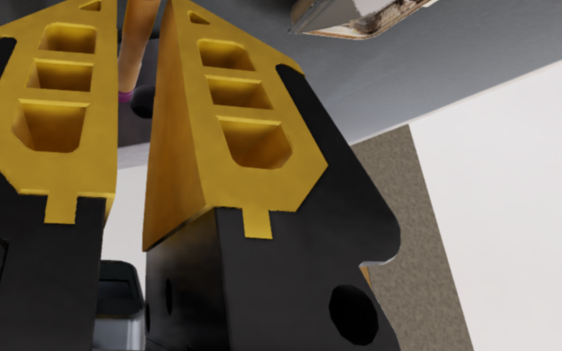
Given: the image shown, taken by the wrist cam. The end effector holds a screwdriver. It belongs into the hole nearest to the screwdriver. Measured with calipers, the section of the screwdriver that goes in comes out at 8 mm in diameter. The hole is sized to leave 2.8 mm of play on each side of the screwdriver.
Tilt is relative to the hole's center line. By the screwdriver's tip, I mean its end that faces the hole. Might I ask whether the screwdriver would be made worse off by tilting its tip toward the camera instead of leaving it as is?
Yes
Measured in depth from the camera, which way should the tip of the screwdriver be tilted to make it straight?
Away from the camera
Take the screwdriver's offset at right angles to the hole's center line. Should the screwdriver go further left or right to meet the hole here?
right
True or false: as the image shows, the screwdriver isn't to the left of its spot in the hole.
False
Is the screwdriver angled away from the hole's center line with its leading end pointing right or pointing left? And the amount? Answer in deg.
Left, 1°
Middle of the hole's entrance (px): [147, 101]
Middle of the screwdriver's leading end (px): [121, 93]
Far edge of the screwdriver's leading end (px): [124, 84]
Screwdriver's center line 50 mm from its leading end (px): [139, 17]
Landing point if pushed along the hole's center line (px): [121, 95]
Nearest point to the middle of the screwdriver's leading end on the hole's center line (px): [147, 100]
